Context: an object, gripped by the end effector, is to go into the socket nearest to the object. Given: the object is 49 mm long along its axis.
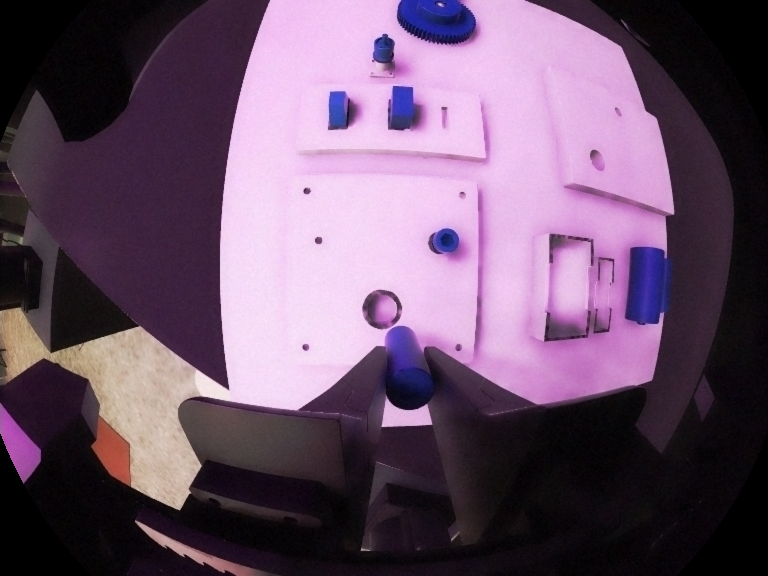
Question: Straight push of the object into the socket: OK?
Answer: No. Swing the object's back end 3° right and 3° up in the image, pivoting on its leading end. Move the object 7.5 mm left and 11.1 mm up in the image. Then slide it straight in.
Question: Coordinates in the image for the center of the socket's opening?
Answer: [382, 309]
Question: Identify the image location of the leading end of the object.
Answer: [400, 341]
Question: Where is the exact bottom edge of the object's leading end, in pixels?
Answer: [400, 356]
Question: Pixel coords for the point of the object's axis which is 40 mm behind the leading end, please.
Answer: [408, 377]
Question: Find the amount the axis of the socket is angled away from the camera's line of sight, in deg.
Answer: 9°
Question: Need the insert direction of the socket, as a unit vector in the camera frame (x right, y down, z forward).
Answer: [-0.05, -0.07, 1.00]
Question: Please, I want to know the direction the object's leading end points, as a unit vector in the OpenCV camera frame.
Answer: [-0.01, -0.13, 0.99]
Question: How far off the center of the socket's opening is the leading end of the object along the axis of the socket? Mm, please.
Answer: Can't tell exactly when looking along the axis: about 19 to 36 mm. A side view would help.
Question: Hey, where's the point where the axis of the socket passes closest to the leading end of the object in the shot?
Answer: [384, 318]
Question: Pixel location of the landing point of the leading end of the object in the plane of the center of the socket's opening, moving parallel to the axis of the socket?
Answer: [395, 329]
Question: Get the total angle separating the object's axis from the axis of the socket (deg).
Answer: 4°
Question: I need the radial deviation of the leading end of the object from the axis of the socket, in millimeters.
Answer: 13.4 mm
